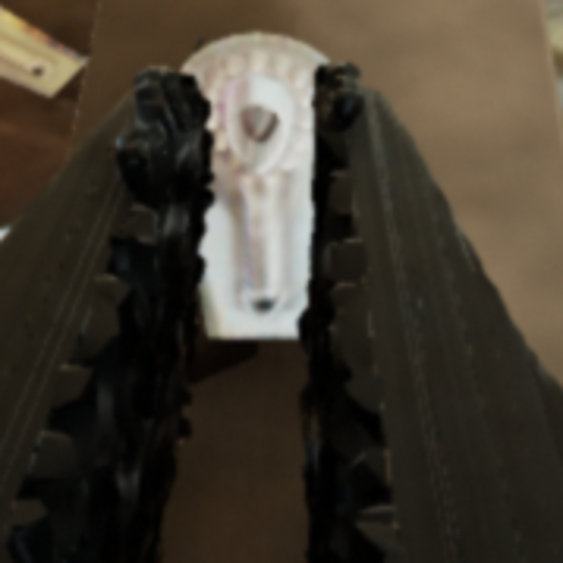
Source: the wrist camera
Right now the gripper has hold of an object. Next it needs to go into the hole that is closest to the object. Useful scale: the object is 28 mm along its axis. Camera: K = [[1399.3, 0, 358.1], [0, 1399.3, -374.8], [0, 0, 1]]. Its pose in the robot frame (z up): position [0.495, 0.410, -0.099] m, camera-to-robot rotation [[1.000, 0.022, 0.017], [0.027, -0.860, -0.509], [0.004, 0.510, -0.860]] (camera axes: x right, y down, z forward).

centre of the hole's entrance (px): [167, 361]
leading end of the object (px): [264, 333]
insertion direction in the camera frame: [-0.02, 0.86, 0.51]
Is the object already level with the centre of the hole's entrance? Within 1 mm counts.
no
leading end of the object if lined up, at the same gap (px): [161, 281]
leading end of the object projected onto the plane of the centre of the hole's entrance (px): [265, 412]
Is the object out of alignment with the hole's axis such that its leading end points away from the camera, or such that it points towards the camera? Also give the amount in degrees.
6° towards
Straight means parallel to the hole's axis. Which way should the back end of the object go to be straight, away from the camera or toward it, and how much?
Toward the camera, 6 degrees.
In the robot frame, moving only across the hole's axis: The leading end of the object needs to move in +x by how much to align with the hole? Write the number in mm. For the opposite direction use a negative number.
-8.1
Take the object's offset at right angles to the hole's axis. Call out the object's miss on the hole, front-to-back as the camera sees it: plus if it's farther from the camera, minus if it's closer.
-5.1 mm
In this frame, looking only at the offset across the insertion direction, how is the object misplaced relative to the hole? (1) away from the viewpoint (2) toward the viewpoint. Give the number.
2
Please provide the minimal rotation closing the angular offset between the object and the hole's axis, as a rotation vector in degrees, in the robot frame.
[6, 0, -1]
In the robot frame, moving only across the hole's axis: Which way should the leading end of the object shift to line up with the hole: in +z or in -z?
-z
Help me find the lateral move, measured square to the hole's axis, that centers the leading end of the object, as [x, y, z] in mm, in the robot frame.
[-8.1, 0.0, -4.1]
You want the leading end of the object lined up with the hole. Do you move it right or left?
left
